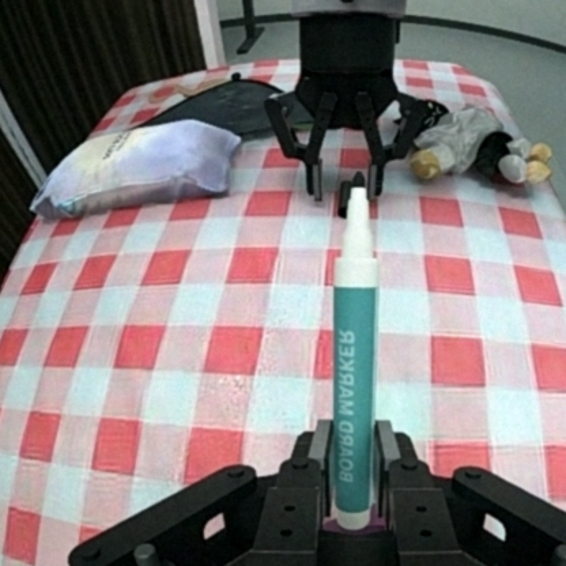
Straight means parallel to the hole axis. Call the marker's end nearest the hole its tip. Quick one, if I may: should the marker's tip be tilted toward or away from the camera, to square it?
Toward

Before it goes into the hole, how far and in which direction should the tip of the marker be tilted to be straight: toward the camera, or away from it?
13.5° toward the camera

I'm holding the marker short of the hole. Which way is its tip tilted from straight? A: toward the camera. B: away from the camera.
B

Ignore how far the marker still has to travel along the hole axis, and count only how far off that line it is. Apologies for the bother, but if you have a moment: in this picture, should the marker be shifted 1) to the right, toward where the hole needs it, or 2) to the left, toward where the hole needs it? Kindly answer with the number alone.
1

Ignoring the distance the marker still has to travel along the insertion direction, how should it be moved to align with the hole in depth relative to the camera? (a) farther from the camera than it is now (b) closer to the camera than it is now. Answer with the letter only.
b

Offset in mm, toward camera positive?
-2.1 mm
